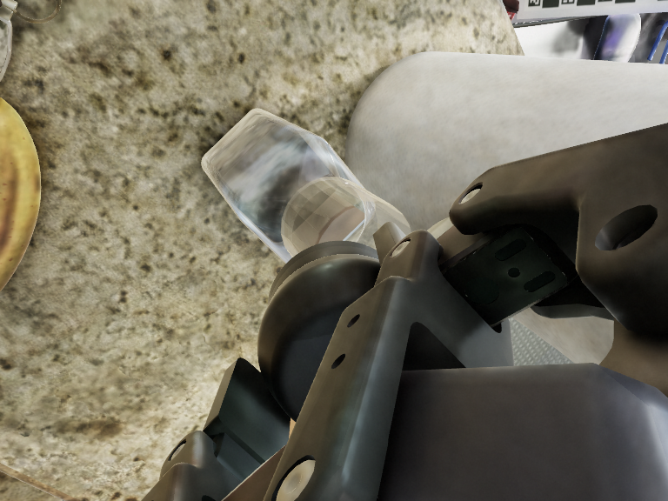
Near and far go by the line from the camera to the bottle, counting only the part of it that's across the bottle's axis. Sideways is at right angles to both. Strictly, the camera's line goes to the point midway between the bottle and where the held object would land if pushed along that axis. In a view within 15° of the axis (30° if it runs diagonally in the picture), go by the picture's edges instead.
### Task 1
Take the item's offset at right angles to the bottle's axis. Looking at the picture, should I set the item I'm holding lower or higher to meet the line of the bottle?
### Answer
higher

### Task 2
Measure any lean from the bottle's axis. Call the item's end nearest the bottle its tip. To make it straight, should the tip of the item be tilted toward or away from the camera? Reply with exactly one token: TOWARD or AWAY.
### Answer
TOWARD

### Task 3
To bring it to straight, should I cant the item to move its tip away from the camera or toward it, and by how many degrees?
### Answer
Tip toward the camera, 15°

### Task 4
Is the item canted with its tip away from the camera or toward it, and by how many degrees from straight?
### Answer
Tip away from the camera, 15°

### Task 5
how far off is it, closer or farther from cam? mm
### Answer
closer, 9.2 mm

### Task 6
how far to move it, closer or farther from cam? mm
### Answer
farther, 9.2 mm
